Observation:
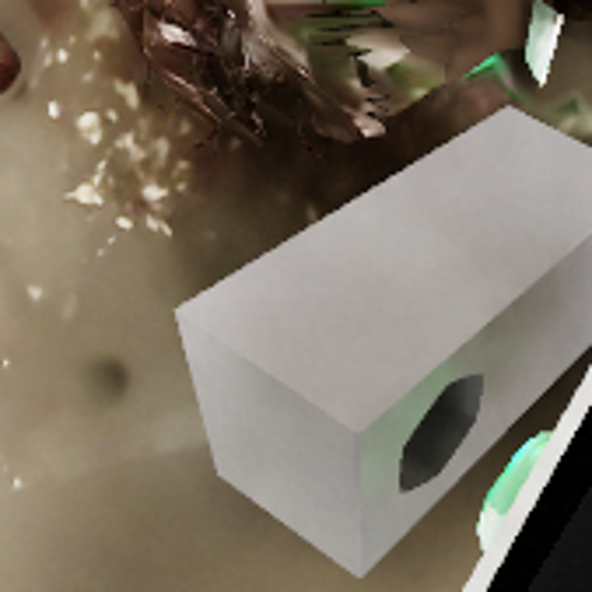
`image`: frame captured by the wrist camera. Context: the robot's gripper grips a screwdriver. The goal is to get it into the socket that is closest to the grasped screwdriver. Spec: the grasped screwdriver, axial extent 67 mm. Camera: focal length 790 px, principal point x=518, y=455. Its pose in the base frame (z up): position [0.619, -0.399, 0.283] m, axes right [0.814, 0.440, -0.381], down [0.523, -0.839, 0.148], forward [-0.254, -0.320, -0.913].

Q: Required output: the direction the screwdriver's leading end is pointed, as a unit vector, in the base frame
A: [-1.00, 0.03, 0.03]
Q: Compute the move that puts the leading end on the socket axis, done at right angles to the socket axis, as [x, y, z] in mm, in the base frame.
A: [0.0, 0.5, 0.6]
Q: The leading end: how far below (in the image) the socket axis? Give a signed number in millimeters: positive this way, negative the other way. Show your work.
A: Leading end at x=507, y=477, socket at x=442, y=433
Gap along the axis ≈ 14.2 mm
Pushed straight in, it lands at x=442, y=435
Its miss has a component of 1.7 px toward the bottom of the picture
Scale that way ≈ 5.65 px/mm
Offset = 1.7 / 5.65 = 0.3 mm
Final answer: 0.3
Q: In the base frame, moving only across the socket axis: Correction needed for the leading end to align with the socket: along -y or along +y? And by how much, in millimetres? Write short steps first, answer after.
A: Move toward the bottom of the picture ≈ -0.3 mm, along [0.00, -0.93, 0.36]
Move to the far side ≈ -0.7 mm, along [0.00, -0.36, -0.93]
y: -0.3 × -0.93 + -0.7 × -0.36 = 0.5 mm
Final answer: 0.5 mm +y
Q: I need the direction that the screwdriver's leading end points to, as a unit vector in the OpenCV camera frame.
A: [-0.81, -0.54, 0.22]
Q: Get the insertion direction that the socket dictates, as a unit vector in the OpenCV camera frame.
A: [-0.81, -0.52, 0.25]
